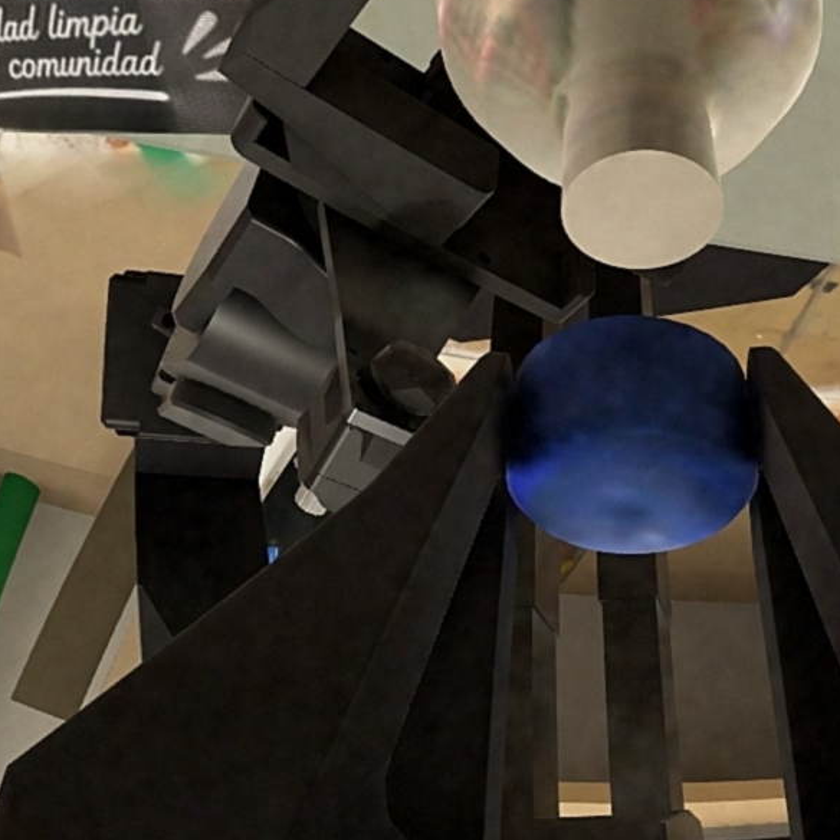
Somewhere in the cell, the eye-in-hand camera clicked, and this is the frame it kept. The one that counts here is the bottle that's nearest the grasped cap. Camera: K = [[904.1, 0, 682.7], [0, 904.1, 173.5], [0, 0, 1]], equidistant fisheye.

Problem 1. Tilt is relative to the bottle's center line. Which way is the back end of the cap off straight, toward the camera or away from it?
Toward the camera, by 5°.
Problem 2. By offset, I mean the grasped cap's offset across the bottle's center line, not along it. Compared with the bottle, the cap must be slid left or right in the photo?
Right
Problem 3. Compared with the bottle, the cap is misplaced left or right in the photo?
Left
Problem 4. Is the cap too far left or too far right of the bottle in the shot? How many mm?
Left, 3 mm
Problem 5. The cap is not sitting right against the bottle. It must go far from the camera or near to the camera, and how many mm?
Far from the camera, by 1 mm.
